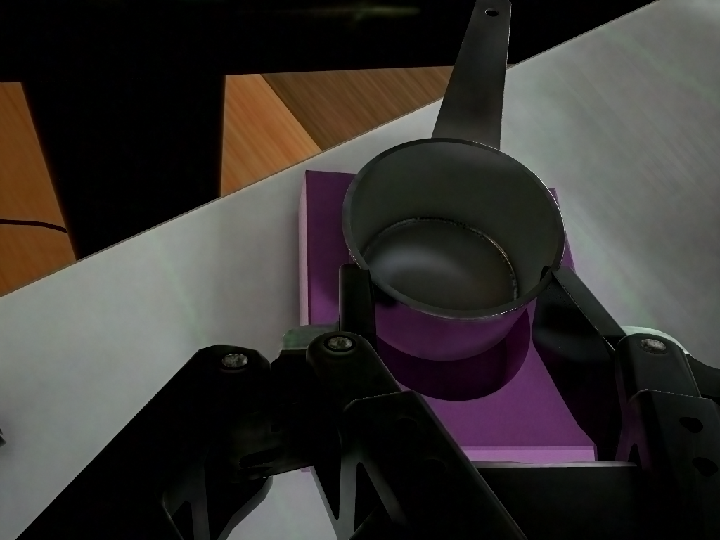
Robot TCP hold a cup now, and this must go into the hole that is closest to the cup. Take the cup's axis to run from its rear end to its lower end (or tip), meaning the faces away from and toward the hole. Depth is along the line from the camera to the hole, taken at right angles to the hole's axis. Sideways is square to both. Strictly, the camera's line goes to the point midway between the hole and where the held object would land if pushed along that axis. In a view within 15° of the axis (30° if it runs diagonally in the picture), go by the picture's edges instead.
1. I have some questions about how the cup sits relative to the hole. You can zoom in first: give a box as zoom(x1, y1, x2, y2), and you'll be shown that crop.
zoom(260, 140, 660, 540)
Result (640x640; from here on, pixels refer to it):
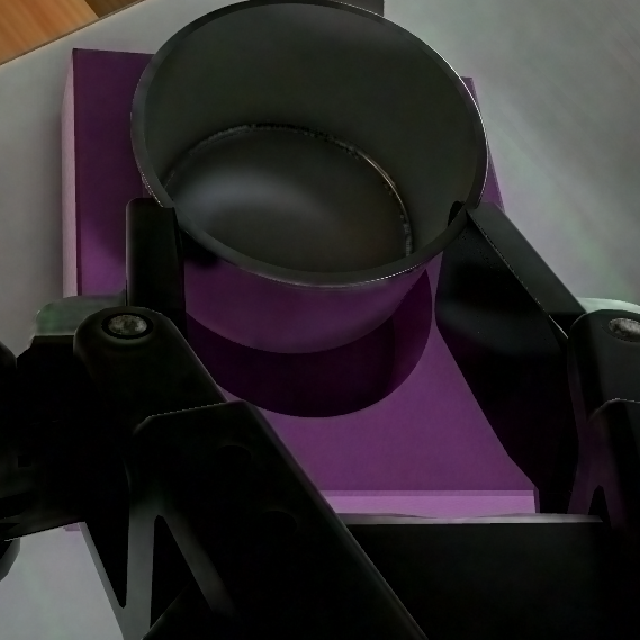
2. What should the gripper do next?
Tilt the cup's rear end 8° right, pivoting on its lower end. Shift the cup 6 mm right and 1 mm toward the camera. Then slide it straight in.
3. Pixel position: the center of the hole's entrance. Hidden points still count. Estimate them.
[295, 278]
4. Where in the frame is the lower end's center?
[280, 233]
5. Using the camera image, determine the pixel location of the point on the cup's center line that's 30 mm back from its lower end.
[309, 130]
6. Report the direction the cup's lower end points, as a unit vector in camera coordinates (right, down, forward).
[-0.05, 0.55, 0.84]
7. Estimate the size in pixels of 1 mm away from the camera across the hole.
4.7
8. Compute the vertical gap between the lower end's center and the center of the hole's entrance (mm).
8 mm
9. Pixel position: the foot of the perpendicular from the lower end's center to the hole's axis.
[308, 258]
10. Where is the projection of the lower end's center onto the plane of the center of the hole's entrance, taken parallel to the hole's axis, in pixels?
[268, 254]
